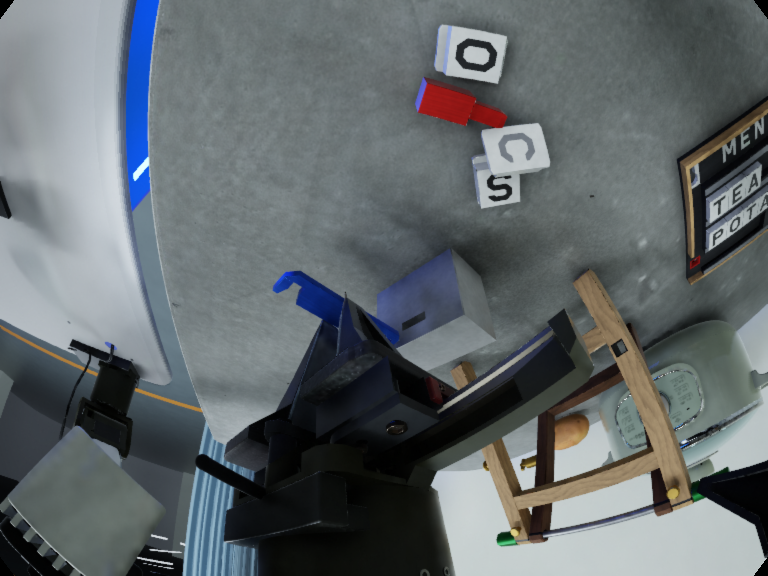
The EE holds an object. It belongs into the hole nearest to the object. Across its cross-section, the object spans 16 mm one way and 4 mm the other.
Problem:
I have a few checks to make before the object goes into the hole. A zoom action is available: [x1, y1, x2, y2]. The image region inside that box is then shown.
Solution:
[290, 280, 450, 440]
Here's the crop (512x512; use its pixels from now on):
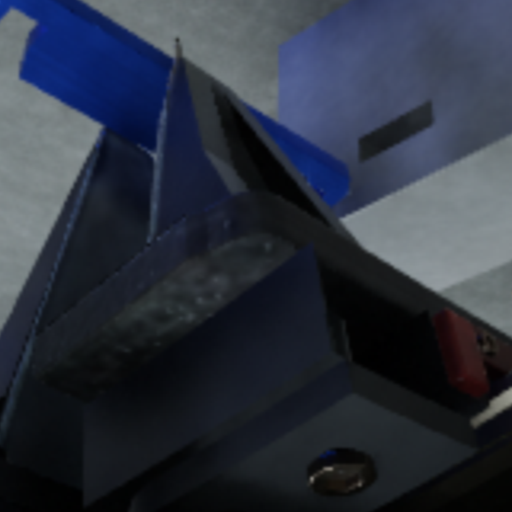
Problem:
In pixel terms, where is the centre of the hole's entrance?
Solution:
(395, 132)
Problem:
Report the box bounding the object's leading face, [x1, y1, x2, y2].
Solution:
[301, 174, 355, 228]
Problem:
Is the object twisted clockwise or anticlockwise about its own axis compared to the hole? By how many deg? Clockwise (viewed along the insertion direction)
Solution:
12° anticlockwise
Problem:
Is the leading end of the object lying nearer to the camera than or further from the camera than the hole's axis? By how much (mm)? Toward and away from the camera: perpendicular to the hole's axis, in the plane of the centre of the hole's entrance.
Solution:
3.3 mm further
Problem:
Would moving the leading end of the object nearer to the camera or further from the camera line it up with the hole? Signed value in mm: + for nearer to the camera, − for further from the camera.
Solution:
3.3
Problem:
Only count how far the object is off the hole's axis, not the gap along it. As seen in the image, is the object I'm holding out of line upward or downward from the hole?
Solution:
downward
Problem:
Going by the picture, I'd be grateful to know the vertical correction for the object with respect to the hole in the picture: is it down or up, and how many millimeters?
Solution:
Up, 17.3 mm
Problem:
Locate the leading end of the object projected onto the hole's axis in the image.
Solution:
(386, 126)
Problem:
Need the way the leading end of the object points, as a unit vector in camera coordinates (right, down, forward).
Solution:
[0.69, 0.48, 0.54]
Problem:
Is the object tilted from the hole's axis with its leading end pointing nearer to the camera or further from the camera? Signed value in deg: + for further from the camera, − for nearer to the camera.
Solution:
0
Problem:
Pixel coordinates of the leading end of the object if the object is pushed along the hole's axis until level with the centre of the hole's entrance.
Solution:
(337, 206)
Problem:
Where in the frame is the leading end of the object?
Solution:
(327, 201)
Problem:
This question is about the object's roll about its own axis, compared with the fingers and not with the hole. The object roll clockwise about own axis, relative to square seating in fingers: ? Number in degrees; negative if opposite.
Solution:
2
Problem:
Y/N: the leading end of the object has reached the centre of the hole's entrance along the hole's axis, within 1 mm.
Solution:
no
